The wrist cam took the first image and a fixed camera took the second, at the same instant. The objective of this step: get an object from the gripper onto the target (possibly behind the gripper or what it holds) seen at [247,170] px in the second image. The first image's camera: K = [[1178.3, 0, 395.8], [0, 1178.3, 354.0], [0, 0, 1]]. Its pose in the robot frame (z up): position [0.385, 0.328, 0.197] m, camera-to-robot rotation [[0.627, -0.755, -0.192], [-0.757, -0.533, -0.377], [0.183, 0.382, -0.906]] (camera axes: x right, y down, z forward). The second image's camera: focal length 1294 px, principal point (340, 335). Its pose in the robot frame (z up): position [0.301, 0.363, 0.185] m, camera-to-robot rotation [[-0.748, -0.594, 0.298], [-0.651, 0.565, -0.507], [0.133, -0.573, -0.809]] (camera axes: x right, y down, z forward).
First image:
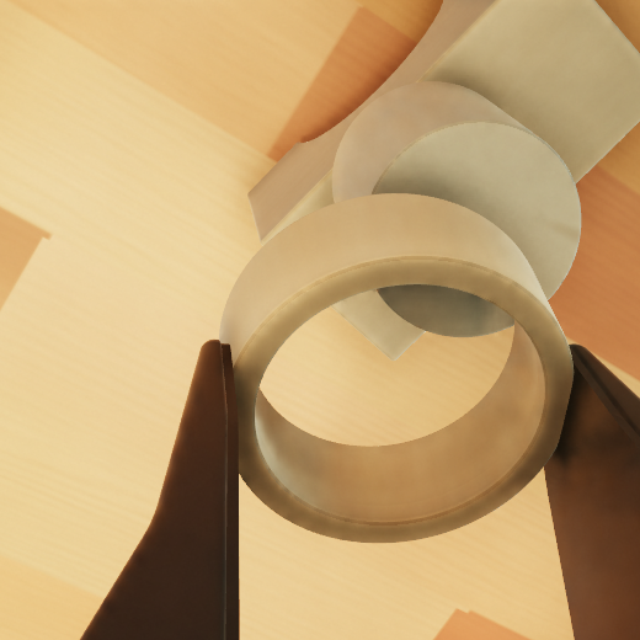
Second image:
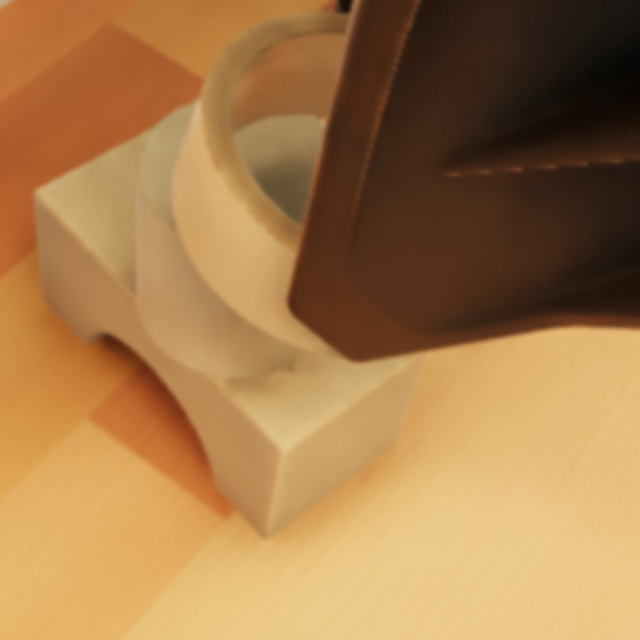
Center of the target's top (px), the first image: (474, 233)
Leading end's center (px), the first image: (383, 339)
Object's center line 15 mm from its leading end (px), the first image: (402, 412)
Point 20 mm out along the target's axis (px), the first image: (517, 285)
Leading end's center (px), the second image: (332, 219)
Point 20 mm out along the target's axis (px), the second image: (260, 56)
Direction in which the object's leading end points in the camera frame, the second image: [-0.32, 0.52, 0.79]
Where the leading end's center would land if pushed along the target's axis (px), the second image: (325, 255)
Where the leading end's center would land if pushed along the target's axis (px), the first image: (373, 319)
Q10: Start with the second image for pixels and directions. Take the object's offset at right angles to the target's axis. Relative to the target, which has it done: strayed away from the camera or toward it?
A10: toward
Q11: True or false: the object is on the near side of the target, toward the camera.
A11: True
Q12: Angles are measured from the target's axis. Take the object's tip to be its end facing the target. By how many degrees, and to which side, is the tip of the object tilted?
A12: 11° to the left
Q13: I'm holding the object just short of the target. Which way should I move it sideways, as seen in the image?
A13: Left.
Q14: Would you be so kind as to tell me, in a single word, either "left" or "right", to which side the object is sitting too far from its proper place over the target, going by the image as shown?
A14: right
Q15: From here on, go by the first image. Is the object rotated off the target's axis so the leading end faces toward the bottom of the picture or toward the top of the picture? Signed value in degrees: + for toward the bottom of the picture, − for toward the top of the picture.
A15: -11
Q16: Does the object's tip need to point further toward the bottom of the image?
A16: Yes
